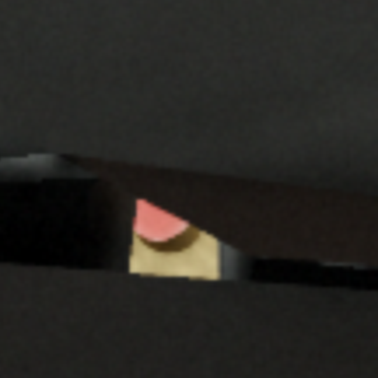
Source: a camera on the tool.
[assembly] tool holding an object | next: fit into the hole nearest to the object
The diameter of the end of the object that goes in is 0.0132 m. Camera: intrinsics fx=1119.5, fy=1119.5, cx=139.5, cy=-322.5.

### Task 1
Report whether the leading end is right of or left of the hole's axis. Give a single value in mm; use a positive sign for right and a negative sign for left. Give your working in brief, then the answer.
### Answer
Leading end at x=157, y=208, hole at x=167, y=209
Gap along the axis ≈ 30.8 mm
Pushed straight in, it lands at x=152, y=234
Its miss has a component of 15.3 px left
Scale that way ≈ 4.99 px/mm
Offset = 15.3 / 4.99 = 3.1 mm
Answer: -3.1
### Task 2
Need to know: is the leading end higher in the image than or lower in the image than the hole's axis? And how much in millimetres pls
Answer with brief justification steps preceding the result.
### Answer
Leading end at x=157, y=208, hole at x=167, y=209
Gap along the axis ≈ 30.8 mm
Pushed straight in, it lands at x=152, y=234
Its miss has a component of 24.7 px down in the image
Scale that way ≈ 5.5 px/mm
Offset = 24.7 / 5.5 = 4.5 mm
Answer: Lower, 4.5 mm
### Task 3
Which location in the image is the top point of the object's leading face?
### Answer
x=157, y=175
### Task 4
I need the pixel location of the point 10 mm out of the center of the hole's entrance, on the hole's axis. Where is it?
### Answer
x=170, y=201
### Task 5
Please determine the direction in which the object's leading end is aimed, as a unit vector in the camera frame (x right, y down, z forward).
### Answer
[-0.04, 0.78, 0.62]
